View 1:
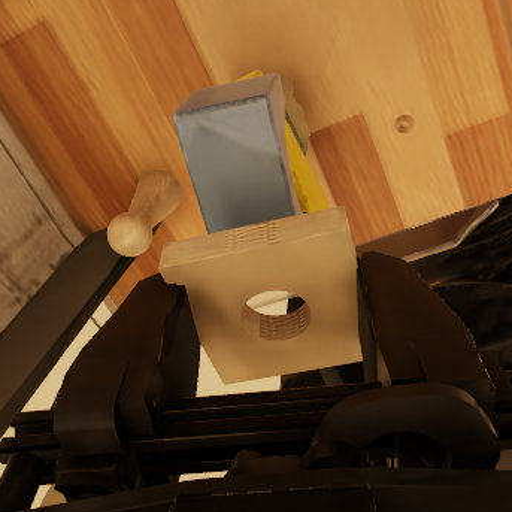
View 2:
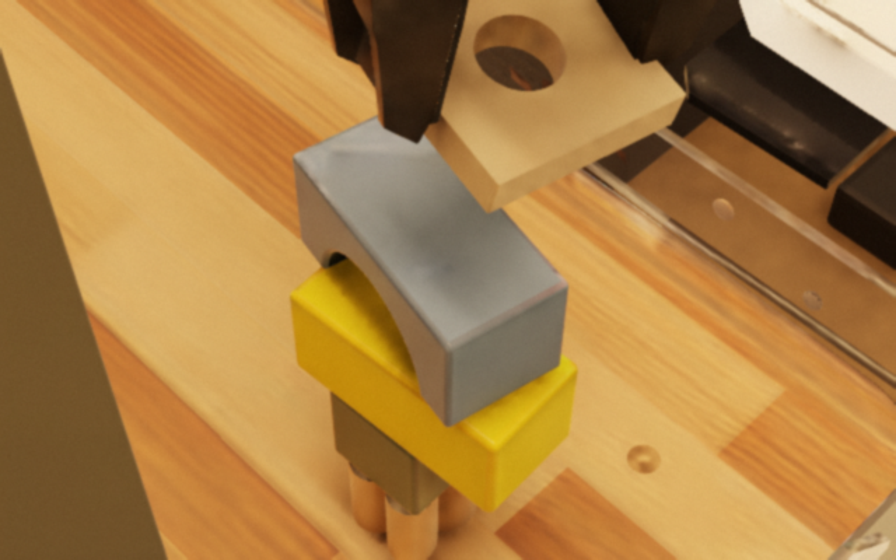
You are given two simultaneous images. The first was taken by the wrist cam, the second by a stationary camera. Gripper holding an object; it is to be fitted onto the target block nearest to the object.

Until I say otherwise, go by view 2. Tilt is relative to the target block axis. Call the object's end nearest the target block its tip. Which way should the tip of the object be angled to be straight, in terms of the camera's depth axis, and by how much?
Toward the camera, 6°

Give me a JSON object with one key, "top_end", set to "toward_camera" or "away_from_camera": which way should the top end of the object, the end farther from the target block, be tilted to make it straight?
{"top_end": "away_from_camera"}

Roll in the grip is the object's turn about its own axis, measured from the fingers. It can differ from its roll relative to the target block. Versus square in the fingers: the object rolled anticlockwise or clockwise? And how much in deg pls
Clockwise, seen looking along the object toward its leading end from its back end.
anticlockwise, 10°

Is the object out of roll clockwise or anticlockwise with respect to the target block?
anticlockwise

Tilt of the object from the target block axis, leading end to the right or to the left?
left
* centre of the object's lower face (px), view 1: [276, 290]
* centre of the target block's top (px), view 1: [243, 201]
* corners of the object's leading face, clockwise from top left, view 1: [163, 244], [342, 198], [376, 331], [226, 362]
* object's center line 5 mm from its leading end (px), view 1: [277, 304]
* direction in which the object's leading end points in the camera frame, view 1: [0.00, -0.66, 0.75]
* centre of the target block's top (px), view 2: [426, 215]
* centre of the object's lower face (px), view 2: [510, 82]
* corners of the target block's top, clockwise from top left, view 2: [288, 152], [408, 96], [572, 283], [446, 351]
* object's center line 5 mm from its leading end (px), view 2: [516, 65]
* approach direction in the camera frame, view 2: [-0.01, 0.60, 0.80]
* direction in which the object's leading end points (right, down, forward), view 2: [-0.18, 0.50, 0.85]
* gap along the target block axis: 39.3 mm
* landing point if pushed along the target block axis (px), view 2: [503, 218]
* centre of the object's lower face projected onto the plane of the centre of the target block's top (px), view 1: [290, 222]

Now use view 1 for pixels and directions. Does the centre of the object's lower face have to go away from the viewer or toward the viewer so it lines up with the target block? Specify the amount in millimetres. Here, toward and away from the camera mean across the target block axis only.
toward, 2.2 mm

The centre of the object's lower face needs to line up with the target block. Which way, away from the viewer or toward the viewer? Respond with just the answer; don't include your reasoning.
toward

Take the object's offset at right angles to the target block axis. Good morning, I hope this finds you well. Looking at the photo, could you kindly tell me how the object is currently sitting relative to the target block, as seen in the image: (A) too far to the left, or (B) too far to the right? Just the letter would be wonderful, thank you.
B

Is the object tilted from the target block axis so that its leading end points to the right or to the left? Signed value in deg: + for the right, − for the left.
-9
